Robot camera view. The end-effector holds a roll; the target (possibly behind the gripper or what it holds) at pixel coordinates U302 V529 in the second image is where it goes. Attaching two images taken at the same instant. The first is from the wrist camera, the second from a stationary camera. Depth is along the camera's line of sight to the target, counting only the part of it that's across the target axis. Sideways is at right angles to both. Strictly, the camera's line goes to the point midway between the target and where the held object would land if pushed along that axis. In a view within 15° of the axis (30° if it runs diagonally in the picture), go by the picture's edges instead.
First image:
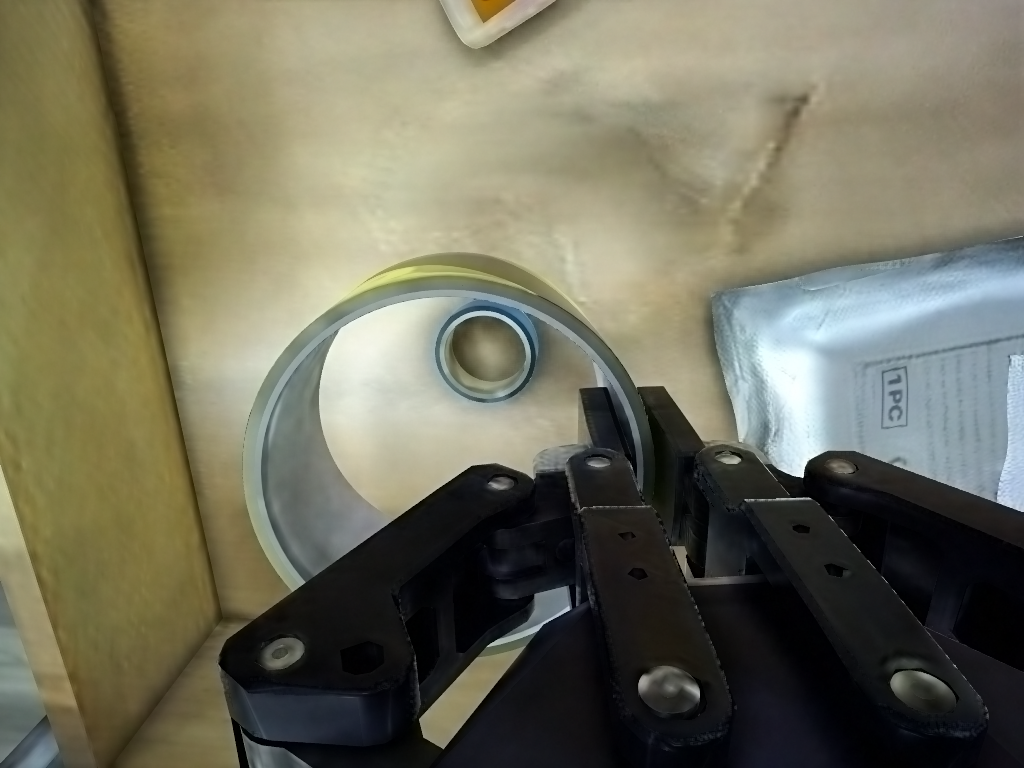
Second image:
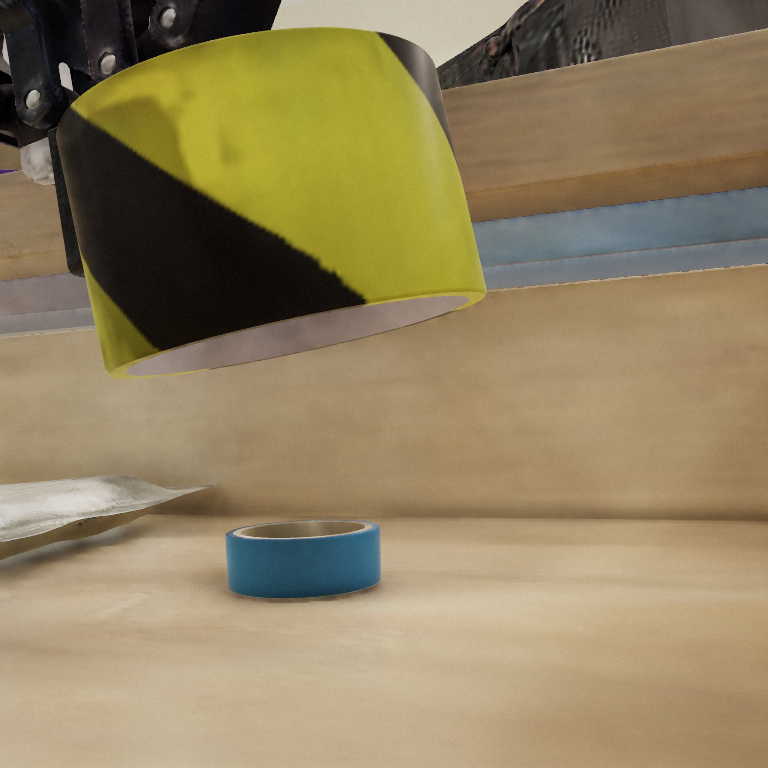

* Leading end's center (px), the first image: [460, 408]
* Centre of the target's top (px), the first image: [484, 355]
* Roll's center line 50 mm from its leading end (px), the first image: [451, 478]
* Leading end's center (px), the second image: [300, 338]
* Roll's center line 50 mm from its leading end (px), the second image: [254, 124]
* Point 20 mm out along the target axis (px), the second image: [299, 439]
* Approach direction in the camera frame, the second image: [0.04, 1.00, -0.03]
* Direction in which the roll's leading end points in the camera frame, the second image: [0.22, 0.98, -0.02]
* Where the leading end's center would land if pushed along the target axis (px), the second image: [307, 528]
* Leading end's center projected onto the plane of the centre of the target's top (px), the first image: [484, 360]
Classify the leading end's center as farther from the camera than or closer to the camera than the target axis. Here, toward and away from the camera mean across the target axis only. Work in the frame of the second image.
Farther
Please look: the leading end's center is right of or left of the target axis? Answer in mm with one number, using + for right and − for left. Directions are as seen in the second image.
1.1
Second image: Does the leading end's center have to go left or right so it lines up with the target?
Left
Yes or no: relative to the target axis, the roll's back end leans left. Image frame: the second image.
Yes
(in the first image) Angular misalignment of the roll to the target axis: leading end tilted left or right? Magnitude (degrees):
Left, 6 deg
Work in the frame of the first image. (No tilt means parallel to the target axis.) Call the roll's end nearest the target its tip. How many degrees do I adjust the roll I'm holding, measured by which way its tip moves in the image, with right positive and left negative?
6°
